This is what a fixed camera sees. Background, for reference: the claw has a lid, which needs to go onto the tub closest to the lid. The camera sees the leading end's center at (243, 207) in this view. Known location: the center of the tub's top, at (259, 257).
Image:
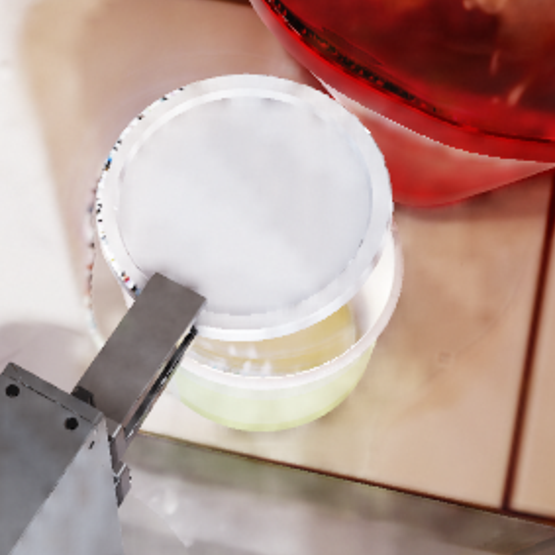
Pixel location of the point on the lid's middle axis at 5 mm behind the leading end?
(243, 202)

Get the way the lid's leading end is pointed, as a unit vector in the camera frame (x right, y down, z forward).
[0.13, 0.49, 0.86]

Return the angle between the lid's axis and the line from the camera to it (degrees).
28 degrees

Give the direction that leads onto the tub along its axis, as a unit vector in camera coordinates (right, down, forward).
[0.12, 0.48, 0.87]

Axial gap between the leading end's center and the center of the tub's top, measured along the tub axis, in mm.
17.2 mm

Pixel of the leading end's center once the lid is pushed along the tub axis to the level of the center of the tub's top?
(243, 226)

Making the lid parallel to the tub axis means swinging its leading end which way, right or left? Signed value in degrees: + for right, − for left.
0

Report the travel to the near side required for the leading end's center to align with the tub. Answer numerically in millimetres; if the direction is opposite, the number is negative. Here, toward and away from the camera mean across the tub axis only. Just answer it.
15.4

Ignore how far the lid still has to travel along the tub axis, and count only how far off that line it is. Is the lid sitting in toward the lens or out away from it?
out
